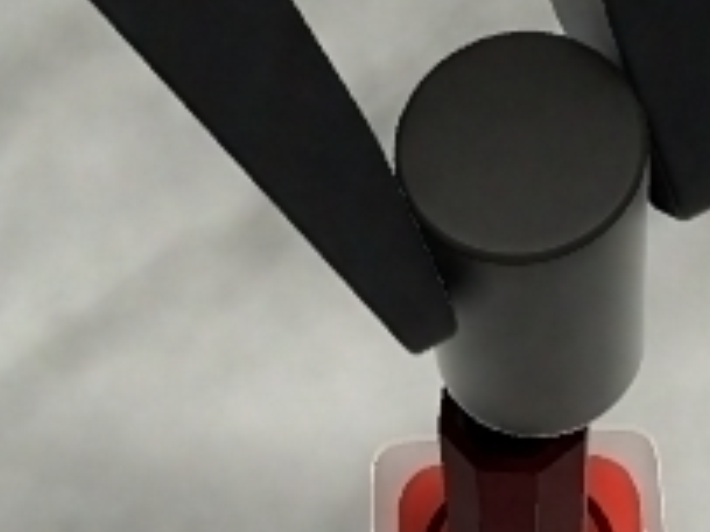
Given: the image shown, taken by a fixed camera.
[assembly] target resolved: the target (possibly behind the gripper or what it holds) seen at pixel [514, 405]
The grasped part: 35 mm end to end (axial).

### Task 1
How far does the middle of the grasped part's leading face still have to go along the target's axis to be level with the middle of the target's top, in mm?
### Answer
3.9 mm

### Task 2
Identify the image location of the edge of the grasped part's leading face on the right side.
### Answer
(646, 333)

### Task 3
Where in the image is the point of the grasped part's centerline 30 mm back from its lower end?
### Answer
(522, 173)

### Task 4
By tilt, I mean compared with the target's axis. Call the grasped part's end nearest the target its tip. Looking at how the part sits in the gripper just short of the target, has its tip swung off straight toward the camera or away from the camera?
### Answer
Its tip has swung 6° away from the camera.

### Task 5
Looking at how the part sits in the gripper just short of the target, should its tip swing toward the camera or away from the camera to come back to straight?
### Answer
Its tip should swing 6° toward the camera.

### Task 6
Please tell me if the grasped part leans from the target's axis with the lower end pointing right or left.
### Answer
Right

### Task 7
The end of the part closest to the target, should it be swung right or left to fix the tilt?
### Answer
It should be swung left.

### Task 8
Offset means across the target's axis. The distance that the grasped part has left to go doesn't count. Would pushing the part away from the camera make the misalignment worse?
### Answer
Yes

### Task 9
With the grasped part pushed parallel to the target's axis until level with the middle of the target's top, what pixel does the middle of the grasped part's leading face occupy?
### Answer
(539, 361)

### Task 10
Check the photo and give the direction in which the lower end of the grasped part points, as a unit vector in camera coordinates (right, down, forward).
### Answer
[0.17, 0.23, 0.96]

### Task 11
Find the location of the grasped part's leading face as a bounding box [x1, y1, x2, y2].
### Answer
[434, 240, 646, 438]
